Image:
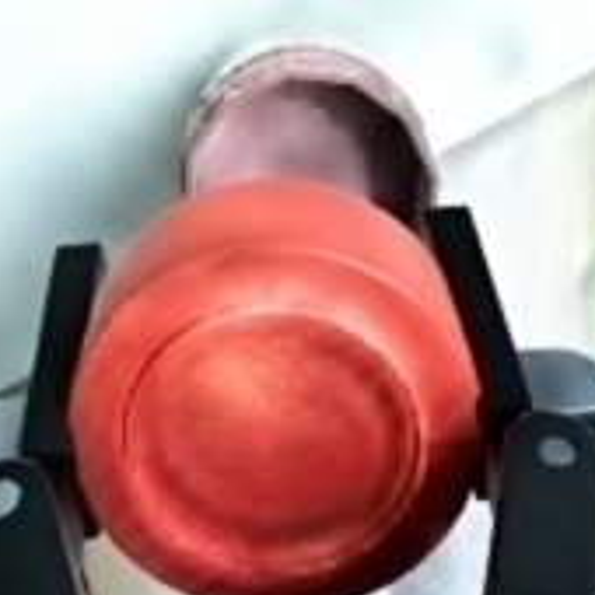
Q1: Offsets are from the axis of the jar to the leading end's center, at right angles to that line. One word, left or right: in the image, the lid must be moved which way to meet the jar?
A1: right
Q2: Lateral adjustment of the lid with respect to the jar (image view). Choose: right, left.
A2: Right
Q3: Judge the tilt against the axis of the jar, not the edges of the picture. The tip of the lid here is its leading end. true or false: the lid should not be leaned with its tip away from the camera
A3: false
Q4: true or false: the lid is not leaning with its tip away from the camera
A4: true
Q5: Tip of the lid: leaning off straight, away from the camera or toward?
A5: Toward
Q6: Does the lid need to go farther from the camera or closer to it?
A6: Closer to the camera, by 13.4 mm.
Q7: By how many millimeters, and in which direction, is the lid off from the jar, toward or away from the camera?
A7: 13.4 mm away from the camera
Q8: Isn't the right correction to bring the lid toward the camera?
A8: Yes
